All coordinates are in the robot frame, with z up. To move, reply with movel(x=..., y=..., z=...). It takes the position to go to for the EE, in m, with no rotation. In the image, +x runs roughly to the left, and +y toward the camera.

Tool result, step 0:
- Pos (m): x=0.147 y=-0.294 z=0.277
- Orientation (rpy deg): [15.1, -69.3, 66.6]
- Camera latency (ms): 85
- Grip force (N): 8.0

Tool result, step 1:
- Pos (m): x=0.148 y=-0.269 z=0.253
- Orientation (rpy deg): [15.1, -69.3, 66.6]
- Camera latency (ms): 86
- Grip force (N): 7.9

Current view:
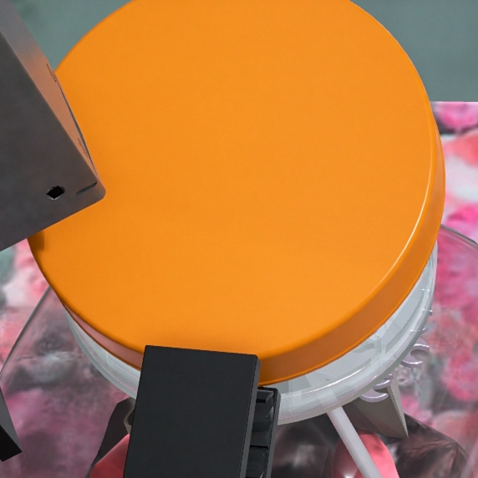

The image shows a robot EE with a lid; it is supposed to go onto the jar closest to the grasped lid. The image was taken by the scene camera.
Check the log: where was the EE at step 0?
x=0.147 y=-0.294 z=0.277

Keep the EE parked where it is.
movel(x=0.148, y=-0.269, z=0.253)

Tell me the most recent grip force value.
7.9 N

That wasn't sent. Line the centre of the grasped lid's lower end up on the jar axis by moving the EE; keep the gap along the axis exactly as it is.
movel(x=0.146, y=-0.271, z=0.253)
